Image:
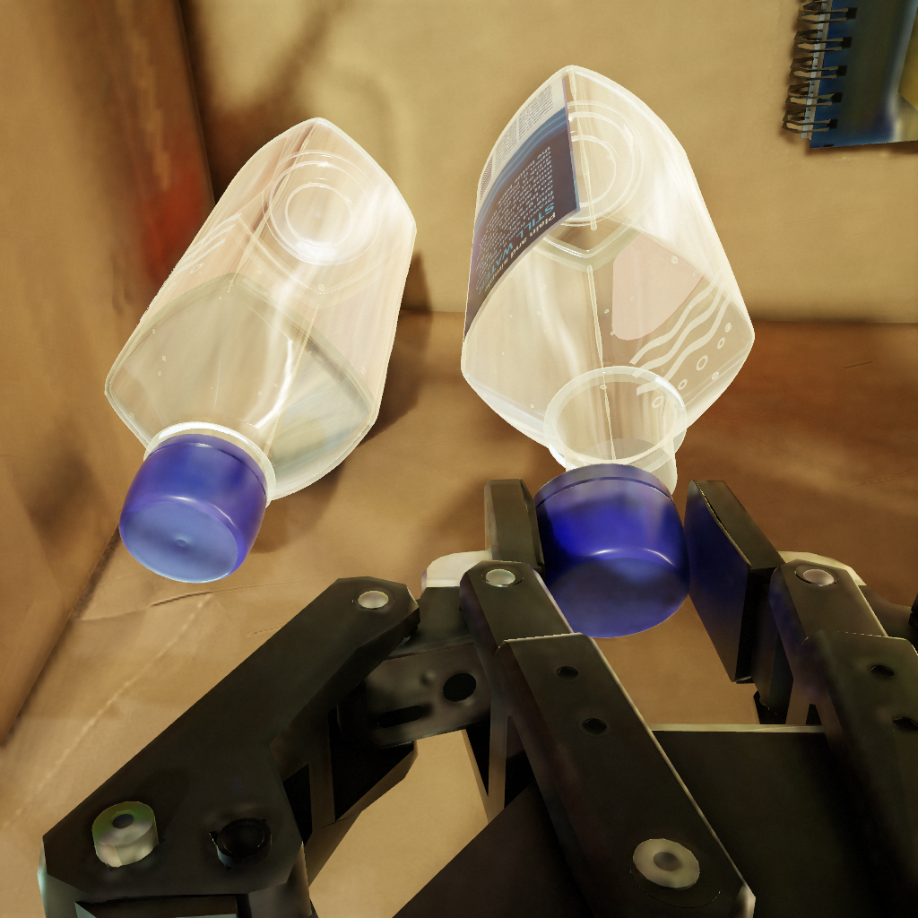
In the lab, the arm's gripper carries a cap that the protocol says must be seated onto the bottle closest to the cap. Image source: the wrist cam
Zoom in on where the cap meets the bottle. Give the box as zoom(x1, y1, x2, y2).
zoom(480, 340, 730, 590)
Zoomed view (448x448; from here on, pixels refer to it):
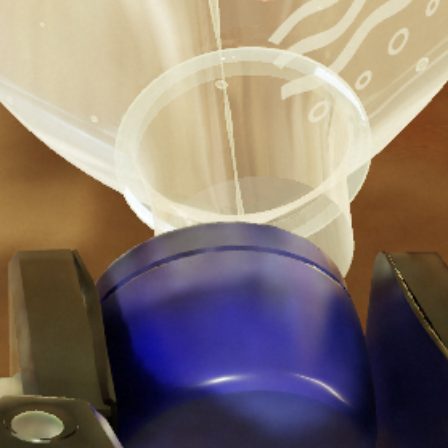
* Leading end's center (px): [213, 307]
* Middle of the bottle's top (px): [255, 252]
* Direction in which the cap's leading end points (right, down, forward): [-0.01, -0.71, 0.70]

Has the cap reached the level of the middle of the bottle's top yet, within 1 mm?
No
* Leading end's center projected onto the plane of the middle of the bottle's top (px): [208, 260]
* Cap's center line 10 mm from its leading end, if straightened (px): [219, 370]

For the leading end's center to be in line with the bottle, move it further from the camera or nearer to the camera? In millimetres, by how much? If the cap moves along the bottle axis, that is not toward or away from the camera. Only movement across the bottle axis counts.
0.4 mm nearer

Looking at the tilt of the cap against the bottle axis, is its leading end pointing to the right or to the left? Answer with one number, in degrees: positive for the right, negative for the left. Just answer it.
-3

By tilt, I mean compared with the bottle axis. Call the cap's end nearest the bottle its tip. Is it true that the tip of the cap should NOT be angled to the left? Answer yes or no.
yes

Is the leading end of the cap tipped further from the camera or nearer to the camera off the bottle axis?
Nearer

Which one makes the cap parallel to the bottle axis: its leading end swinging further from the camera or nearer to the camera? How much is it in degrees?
7° further
